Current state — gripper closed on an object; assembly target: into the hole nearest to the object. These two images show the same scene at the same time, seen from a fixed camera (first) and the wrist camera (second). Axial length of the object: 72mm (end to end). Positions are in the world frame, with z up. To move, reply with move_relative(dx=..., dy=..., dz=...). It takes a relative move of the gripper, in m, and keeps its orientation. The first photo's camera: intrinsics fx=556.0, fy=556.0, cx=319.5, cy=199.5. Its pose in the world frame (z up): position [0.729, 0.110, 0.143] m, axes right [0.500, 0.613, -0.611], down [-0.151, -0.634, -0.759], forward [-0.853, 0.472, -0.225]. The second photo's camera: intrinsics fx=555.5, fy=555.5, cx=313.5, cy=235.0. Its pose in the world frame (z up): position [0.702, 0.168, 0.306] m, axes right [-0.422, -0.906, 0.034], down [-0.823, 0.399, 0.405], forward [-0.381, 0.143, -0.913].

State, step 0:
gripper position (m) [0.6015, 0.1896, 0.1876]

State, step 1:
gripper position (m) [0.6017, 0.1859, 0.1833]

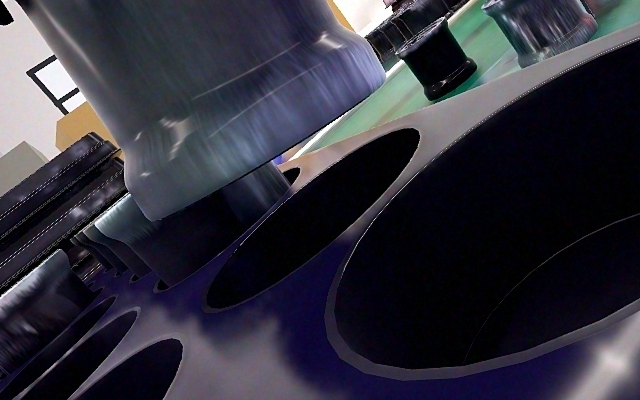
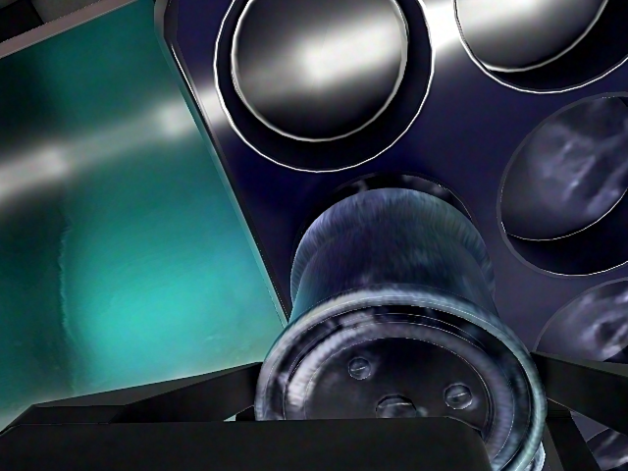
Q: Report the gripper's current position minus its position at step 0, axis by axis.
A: [0.0002, -0.0037, -0.0043]
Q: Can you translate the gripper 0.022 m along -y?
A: move_relative(dx=0.0000, dy=-0.0220, dz=0.0000)
